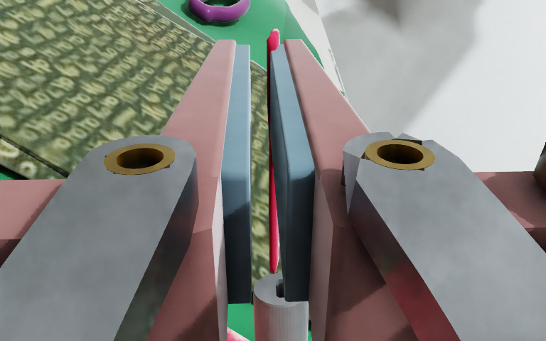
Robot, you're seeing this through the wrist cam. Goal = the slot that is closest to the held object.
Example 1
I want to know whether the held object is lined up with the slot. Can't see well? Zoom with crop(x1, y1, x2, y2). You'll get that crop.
crop(190, 141, 390, 341)
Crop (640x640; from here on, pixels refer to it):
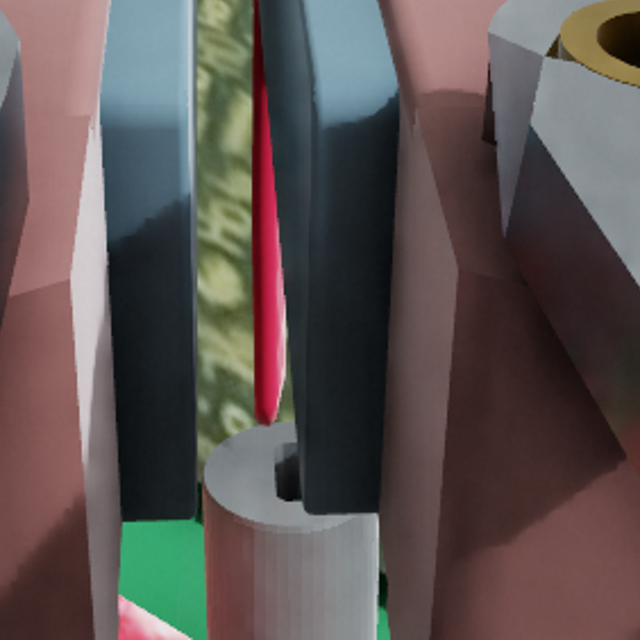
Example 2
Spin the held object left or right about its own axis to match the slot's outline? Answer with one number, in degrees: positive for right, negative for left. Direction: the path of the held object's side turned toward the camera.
12
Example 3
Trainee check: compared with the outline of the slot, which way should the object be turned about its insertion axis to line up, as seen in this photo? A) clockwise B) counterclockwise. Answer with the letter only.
B
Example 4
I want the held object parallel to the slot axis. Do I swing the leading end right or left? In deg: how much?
Right, 1°
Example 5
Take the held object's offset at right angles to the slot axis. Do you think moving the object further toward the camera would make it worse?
No
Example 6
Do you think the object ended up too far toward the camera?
No
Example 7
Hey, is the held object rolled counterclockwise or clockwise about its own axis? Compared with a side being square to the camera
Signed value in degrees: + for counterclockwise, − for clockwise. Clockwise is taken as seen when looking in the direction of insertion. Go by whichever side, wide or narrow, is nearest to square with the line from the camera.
-10
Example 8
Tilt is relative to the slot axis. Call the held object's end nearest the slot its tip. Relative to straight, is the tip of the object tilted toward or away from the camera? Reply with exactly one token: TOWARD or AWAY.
AWAY
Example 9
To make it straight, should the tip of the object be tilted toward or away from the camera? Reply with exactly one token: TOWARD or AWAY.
TOWARD
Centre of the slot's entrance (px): (290, 471)
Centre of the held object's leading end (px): (270, 405)
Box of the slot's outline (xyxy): [273, 442, 309, 501]
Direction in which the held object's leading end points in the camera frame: [0.00, 0.90, 0.44]
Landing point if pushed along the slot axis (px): (270, 439)
